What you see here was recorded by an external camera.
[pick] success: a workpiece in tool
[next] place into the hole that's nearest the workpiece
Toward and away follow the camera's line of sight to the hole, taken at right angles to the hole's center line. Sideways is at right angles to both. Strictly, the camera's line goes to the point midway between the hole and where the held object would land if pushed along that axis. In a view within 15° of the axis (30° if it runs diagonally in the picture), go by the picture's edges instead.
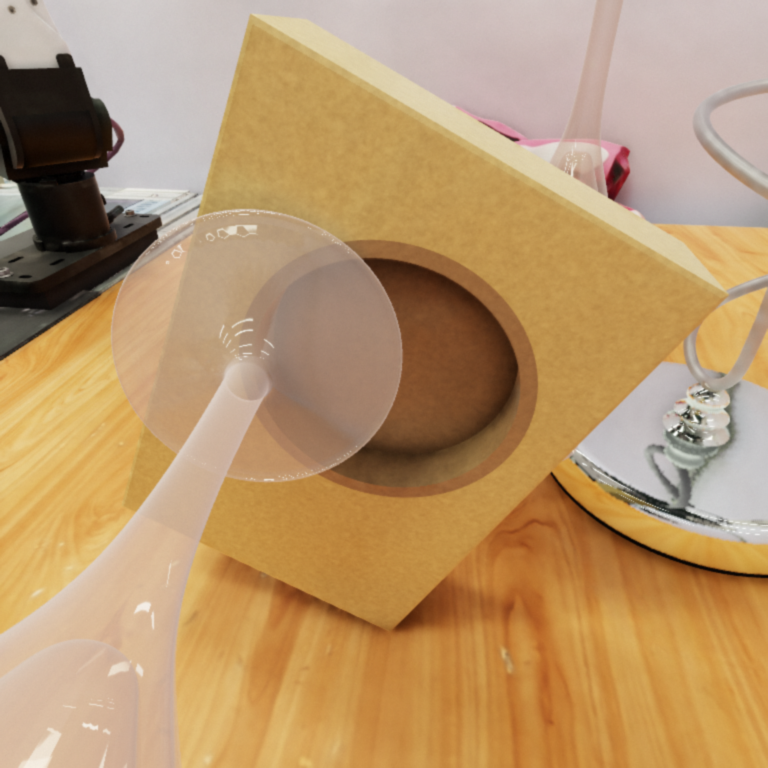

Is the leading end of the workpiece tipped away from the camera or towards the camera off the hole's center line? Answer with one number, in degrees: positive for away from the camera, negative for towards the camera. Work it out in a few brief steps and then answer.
Leading end at (260, 357)
50 mm back along its center line: (203, 463)
If it were straight, that would be at (148, 504)
The difference has a component of 50.8 px towards the camera
At about 3.82 px/mm, that's 50.8 / 3.82 = 13.3 mm
Its back end leans asin(13.3 / 50) = 15° that way, so its leading end points away from the camera
So: 15
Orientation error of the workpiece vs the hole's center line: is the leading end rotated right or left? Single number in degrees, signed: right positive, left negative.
-6
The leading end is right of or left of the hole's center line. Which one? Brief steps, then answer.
Leading end at (260, 357), hole at (381, 388)
Gap along the axis ≈ 9.6 mm
Pushed straight in, it lands at (274, 339)
Its miss has a component of 117.4 px left
Scale that way ≈ 3.8 px/mm
Offset = 117.4 / 3.8 = 30.9 mm
So: left
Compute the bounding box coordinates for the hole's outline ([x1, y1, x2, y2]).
[253, 258, 520, 487]
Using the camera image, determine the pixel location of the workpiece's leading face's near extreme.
(319, 226)
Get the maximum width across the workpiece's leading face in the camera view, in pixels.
292
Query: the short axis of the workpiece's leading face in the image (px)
262
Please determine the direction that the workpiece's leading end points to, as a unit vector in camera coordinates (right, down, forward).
[-0.03, -0.38, 0.92]
